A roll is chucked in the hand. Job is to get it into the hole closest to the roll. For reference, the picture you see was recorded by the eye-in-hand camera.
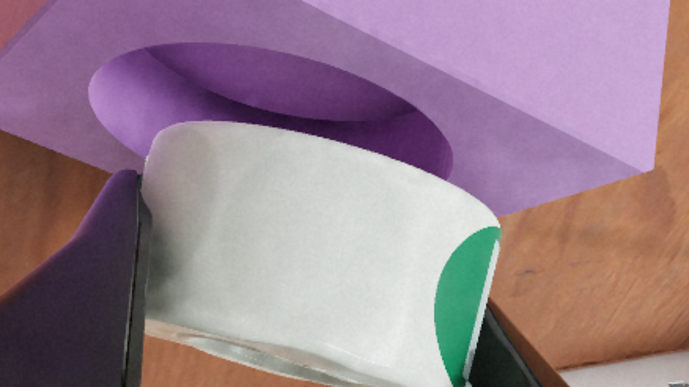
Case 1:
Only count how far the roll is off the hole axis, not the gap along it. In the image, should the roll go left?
Yes
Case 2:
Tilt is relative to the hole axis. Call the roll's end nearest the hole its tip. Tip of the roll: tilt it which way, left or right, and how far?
3° to the left
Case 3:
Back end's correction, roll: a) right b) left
a
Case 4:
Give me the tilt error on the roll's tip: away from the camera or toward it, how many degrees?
Toward the camera, 9°
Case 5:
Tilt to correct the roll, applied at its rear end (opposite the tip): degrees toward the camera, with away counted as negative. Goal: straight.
9°
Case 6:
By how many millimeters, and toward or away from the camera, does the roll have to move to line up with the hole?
2.7 mm toward the camera.
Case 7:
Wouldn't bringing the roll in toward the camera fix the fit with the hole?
Yes
